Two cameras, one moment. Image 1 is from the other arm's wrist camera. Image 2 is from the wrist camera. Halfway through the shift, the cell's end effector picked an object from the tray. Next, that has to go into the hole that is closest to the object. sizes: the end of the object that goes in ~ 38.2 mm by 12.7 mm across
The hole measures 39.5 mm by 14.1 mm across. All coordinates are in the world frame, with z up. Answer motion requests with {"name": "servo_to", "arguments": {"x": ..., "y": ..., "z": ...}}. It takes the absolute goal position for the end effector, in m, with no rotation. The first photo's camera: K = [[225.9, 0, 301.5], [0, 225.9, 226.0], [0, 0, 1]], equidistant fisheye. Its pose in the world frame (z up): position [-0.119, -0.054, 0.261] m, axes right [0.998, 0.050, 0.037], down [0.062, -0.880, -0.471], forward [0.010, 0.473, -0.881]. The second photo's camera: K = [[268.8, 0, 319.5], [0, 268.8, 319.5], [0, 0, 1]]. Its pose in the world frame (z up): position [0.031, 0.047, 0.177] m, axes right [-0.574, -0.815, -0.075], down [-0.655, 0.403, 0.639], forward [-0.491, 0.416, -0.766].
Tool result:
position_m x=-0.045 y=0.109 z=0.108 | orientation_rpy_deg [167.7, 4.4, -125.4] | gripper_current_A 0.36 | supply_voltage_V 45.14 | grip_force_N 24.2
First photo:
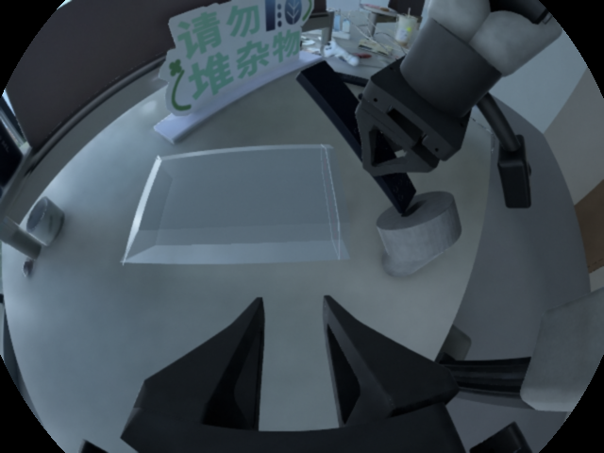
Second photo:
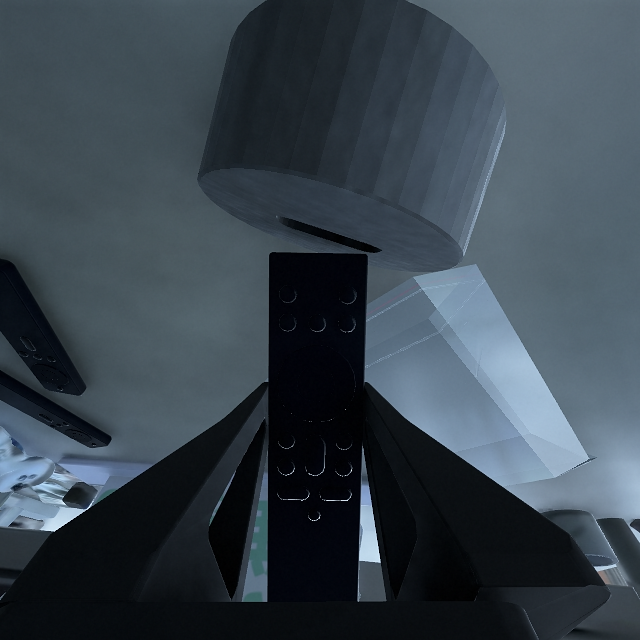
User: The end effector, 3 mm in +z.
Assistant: {"name": "servo_to", "arguments": {"x": -0.045, "y": 0.109, "z": 0.111}}
